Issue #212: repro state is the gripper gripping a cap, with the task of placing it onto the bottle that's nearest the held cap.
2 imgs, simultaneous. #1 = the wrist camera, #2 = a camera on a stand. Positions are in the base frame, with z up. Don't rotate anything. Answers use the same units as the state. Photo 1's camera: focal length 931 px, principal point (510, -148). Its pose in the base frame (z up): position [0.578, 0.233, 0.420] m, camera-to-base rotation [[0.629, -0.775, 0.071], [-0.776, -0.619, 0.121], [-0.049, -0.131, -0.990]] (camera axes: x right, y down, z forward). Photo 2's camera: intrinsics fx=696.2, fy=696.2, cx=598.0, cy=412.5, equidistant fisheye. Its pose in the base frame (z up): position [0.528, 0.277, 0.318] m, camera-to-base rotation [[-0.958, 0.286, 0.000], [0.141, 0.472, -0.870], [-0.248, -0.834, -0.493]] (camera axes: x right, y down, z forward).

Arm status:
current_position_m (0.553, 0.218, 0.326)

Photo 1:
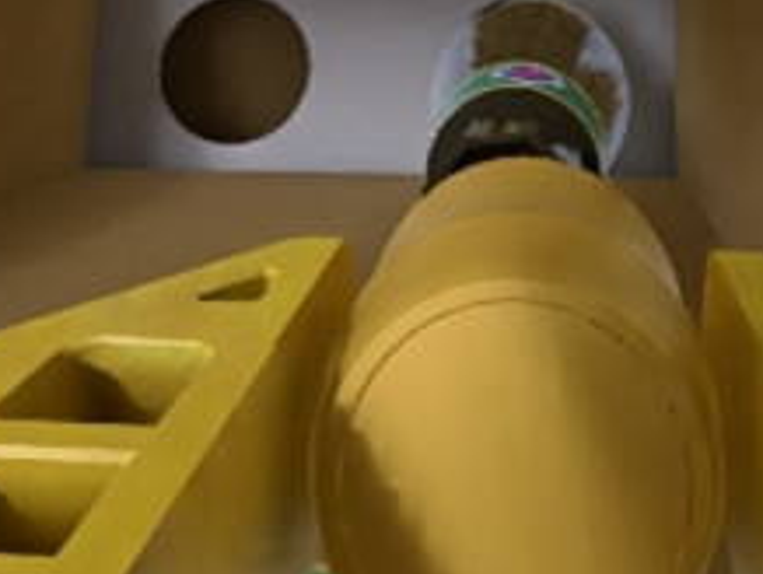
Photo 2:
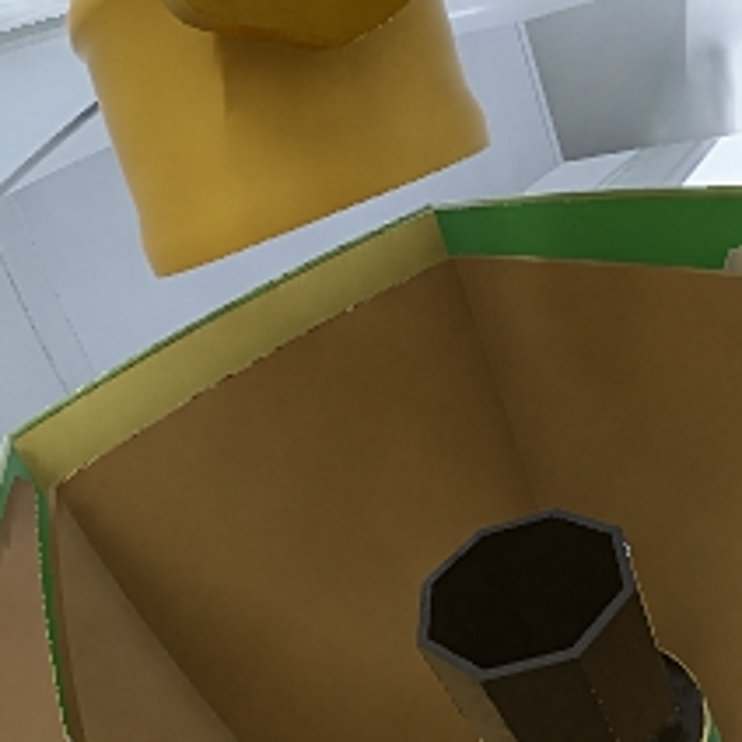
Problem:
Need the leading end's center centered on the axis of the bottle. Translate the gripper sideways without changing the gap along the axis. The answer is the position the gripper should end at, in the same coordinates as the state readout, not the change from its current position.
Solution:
(0.549, 0.221, 0.326)
